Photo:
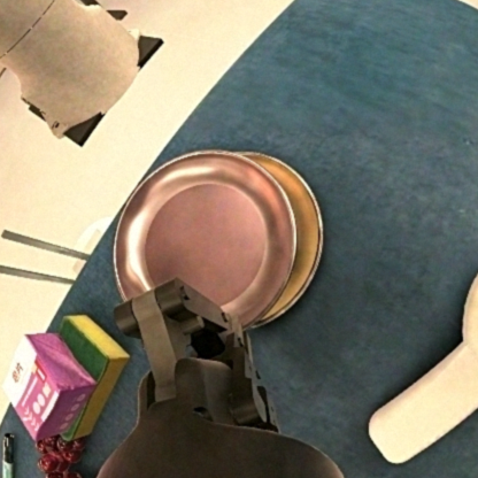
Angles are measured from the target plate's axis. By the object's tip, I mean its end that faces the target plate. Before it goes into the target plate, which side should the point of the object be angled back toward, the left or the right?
It should be angled back toward the right.

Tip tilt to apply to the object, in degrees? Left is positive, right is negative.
-3.4°

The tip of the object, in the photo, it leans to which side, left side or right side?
left

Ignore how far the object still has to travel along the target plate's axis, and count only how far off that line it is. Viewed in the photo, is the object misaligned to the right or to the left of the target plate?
Left

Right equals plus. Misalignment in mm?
-16.4 mm

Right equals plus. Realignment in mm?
16.4 mm

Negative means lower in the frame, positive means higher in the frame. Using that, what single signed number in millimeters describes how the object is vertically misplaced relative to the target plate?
-7.4 mm

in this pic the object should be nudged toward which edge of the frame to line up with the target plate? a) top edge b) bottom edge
a
